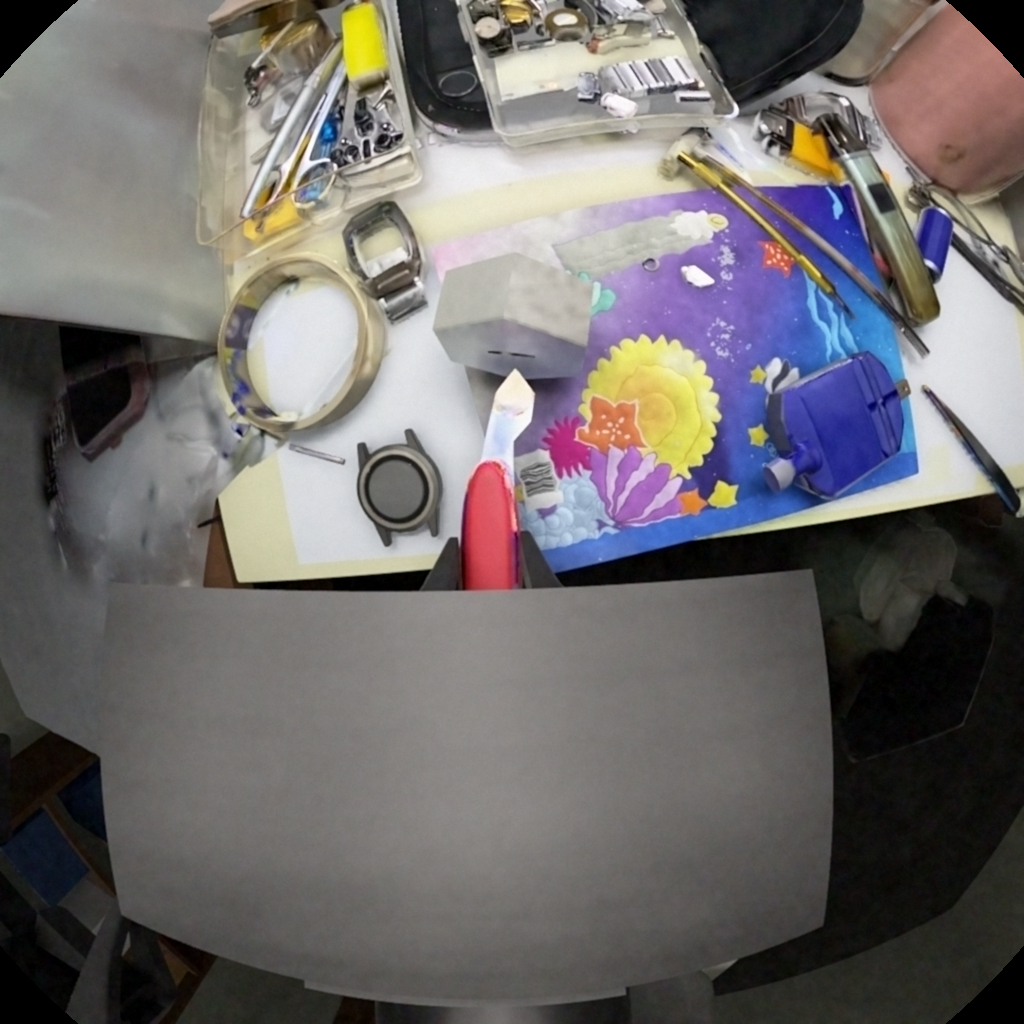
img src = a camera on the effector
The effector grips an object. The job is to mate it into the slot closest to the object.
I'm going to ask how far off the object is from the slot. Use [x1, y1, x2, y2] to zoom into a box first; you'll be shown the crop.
[370, 290, 610, 530]
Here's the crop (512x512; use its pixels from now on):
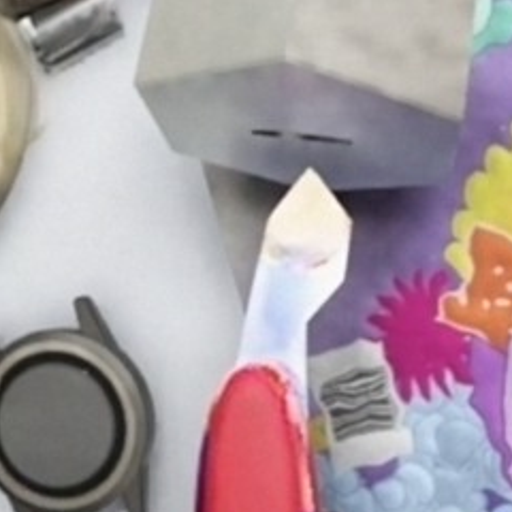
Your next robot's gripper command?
Tilt the object's tail end 5° to the left and 16° nearer to the camera, pivoting on its leading end. Shift the object 0.2 cm to the left and 0.5 cm nearer to the camera. Then slide it straight in.
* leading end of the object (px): (311, 167)
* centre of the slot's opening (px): (301, 136)
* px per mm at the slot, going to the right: 6.6
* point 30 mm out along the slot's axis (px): (270, 326)
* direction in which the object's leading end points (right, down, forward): [0.07, -0.96, -0.26]
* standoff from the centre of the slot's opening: 0.3 cm
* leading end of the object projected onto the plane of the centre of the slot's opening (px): (314, 149)
